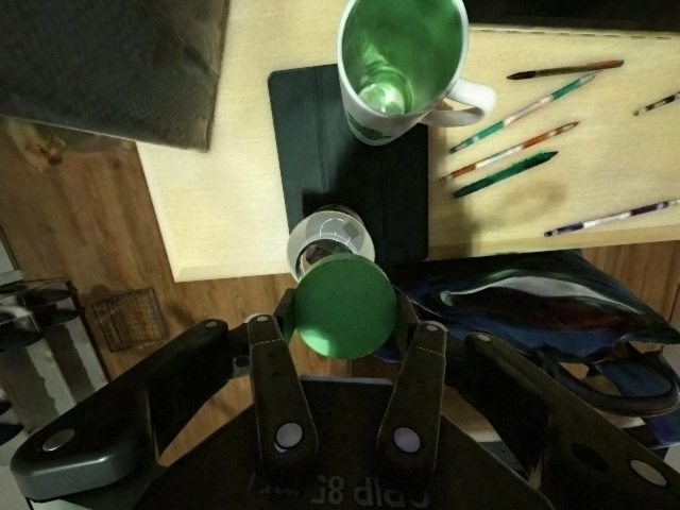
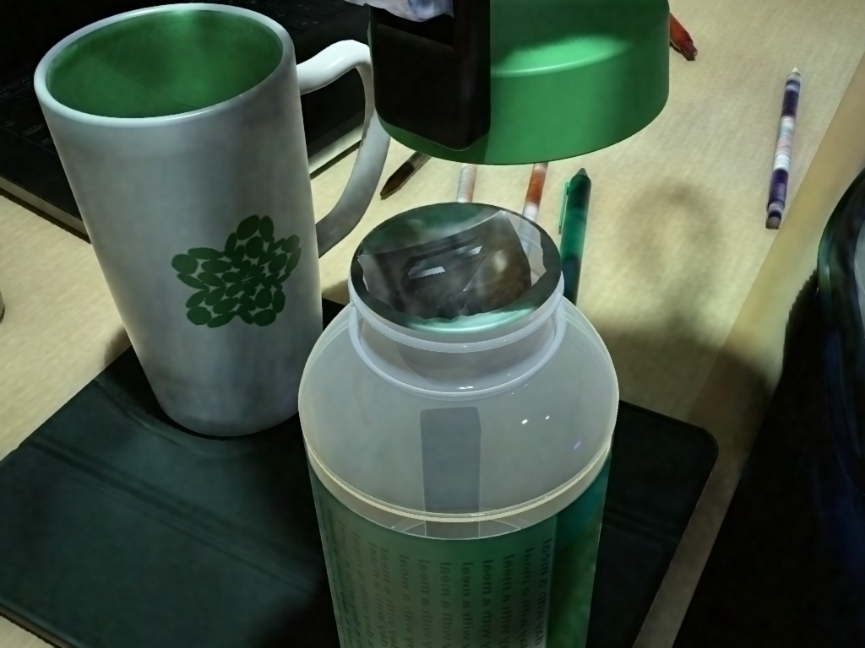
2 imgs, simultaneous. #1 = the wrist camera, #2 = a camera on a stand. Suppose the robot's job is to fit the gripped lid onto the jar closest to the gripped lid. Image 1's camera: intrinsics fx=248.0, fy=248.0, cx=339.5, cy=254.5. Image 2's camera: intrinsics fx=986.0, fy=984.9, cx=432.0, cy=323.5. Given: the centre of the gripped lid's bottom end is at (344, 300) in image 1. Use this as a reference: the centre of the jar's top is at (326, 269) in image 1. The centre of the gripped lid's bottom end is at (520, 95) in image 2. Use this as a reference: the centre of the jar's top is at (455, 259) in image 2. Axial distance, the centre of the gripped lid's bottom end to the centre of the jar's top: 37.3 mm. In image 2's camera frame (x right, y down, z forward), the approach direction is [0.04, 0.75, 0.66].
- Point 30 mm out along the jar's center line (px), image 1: (323, 283)
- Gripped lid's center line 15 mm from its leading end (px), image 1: (344, 309)
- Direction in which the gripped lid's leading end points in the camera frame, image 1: [0.01, -0.16, 0.99]
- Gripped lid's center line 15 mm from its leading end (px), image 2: (516, 25)
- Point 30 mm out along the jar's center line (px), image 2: (452, 146)
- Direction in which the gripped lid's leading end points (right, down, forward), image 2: [0.10, 0.79, 0.61]
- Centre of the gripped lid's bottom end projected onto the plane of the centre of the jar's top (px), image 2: (517, 239)
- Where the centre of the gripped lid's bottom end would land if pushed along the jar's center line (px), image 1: (345, 279)
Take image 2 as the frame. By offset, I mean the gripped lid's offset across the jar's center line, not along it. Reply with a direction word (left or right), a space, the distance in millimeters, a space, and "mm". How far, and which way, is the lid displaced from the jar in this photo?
right 14 mm
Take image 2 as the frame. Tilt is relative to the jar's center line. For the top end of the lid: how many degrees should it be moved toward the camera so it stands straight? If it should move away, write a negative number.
+4°
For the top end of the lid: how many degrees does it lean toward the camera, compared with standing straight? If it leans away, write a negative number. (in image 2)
-4°
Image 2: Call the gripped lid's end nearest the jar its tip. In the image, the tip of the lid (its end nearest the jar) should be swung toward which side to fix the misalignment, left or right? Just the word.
left
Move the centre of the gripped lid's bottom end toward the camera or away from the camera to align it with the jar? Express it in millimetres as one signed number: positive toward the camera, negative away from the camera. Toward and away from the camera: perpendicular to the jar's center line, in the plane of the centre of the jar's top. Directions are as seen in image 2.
8
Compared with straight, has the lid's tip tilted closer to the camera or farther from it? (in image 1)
Farther from the camera.
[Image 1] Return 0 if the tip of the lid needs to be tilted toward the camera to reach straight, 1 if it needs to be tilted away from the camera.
0
